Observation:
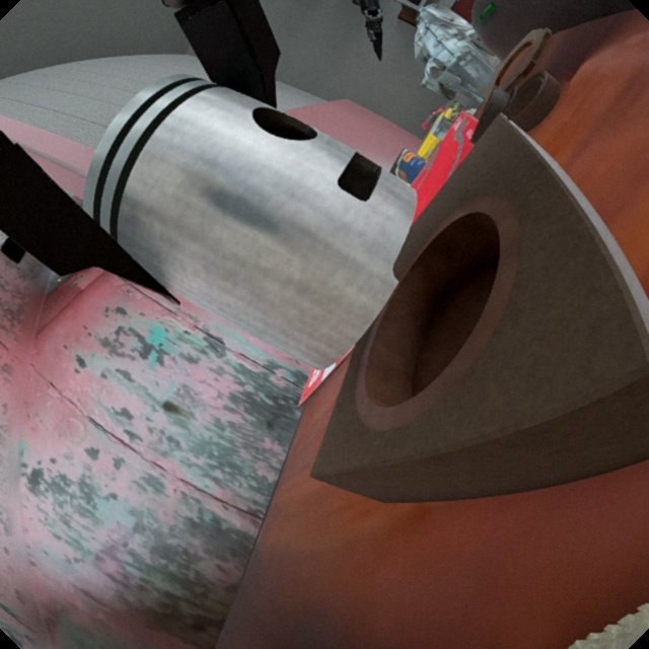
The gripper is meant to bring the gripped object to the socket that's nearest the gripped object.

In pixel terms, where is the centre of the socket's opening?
(422, 304)
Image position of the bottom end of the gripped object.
(362, 278)
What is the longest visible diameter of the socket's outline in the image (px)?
220 px
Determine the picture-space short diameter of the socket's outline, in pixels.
86 px
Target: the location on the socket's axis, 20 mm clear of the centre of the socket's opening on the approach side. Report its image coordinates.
(355, 264)
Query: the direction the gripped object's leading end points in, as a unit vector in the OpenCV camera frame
[0.86, 0.47, 0.20]
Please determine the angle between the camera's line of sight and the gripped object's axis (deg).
77 deg
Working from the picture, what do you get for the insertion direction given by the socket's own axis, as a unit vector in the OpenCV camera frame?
[0.88, 0.47, 0.12]
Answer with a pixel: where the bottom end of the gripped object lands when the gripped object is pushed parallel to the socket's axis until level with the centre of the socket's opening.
(408, 305)
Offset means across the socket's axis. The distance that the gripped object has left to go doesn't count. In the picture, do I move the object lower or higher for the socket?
Move it higher in the picture.
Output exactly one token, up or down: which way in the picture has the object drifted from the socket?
down
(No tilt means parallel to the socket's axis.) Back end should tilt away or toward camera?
away
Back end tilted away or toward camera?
toward
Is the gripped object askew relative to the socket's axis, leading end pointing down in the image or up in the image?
down
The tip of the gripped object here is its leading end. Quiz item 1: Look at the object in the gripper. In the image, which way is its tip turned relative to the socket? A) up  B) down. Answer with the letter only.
B
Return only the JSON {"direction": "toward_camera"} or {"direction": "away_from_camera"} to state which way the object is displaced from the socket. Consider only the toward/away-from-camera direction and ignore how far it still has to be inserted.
{"direction": "away_from_camera"}
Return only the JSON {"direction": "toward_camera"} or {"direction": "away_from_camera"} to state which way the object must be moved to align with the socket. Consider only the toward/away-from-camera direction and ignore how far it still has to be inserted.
{"direction": "toward_camera"}
